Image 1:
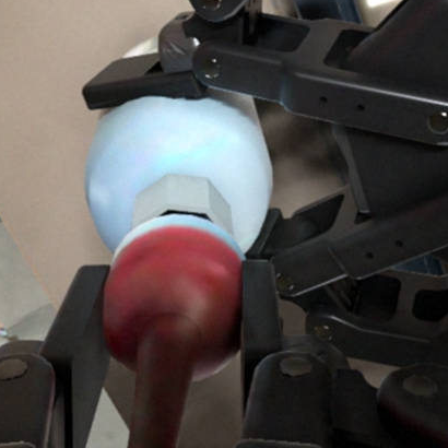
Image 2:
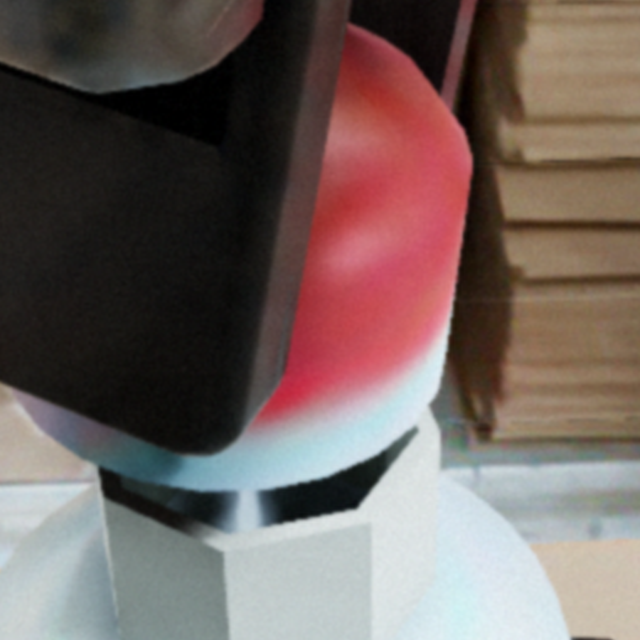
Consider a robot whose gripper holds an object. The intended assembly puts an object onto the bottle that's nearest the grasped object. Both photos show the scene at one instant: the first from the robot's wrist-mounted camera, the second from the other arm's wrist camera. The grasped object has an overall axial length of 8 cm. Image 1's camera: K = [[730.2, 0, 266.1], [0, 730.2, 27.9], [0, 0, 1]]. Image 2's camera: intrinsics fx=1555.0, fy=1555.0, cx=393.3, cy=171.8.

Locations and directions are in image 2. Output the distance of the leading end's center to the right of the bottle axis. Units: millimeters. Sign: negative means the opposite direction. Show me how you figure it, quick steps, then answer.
Leading end at [229, 339], bottle at [259, 415]
Gap along the axis ≈ 6.4 mm
Pushed straight on, it lands at [233, 407]
Its miss has a component of 25.6 px to the left
Scale that way ≈ 13.97 px/mm
Offset = 25.6 / 13.97 = 1.8 mm
So: -1.8
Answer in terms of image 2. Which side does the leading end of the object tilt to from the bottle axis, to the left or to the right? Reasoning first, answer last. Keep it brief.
Leading end at [229, 339]
10 mm back along its center line: [236, 219]
If it were straight, that would be at [221, 222]
The difference has a component of 16.0 px to the right
At about 15.14 px/mm, that's 16.0 / 15.14 = 1.1 mm
Its tail end leans asin(1.1 / 10) = 6° that way, so its leading end points to the left
So: left
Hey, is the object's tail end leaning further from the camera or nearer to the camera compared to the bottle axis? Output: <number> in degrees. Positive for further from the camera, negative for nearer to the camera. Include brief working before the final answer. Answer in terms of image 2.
Leading end at [229, 339]
10 mm back along its center line: [236, 219]
If it were straight, that would be at [221, 222]
The difference has a component of 3.0 px further from the camera
At about 8.75 px/mm, that's 3.0 / 8.75 = 0.3 mm
Its tail end leans asin(0.3 / 10) = 2° that way, so its leading end points nearer to the camera
So: 2
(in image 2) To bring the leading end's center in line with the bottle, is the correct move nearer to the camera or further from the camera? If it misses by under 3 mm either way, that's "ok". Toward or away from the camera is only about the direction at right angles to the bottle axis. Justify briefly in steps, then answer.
Image 2: leading end at [229, 339], bottle at [259, 415]
Image 1: leading end at [179, 276], bottle at [179, 252]
Let g be the gap along the axis, d the offset away from image 2's camera, and s the offset to the right in image 2
s ≈ -1.8 mm
In image 2 it looks 5.4 mm out along the axis: 0.74 g + 0.68 d + 0.01 s = 5.4
In image 1 it looks 0.0 mm across the axis (right is positive): -0.89 d - 0.46 s = 0.0
Solving: g = 6.5 mm, d = 0.9 mm
So: ok
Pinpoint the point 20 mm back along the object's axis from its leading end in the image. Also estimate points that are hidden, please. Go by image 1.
[171, 329]
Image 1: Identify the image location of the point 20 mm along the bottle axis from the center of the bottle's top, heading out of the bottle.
[179, 306]
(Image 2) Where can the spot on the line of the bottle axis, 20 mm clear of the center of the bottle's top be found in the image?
[247, 185]
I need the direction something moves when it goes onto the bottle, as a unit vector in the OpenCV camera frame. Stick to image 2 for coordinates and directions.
[-0.01, 0.83, 0.56]
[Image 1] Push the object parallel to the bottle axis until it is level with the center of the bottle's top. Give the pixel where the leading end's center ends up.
[179, 260]
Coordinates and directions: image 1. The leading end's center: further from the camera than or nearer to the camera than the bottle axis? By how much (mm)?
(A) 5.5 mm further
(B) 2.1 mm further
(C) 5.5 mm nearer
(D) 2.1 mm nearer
B
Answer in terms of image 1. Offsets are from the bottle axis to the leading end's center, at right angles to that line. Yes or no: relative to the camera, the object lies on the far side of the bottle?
Yes
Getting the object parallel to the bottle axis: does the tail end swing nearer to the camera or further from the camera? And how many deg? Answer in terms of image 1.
4° further
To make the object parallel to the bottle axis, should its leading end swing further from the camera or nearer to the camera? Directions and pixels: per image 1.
nearer
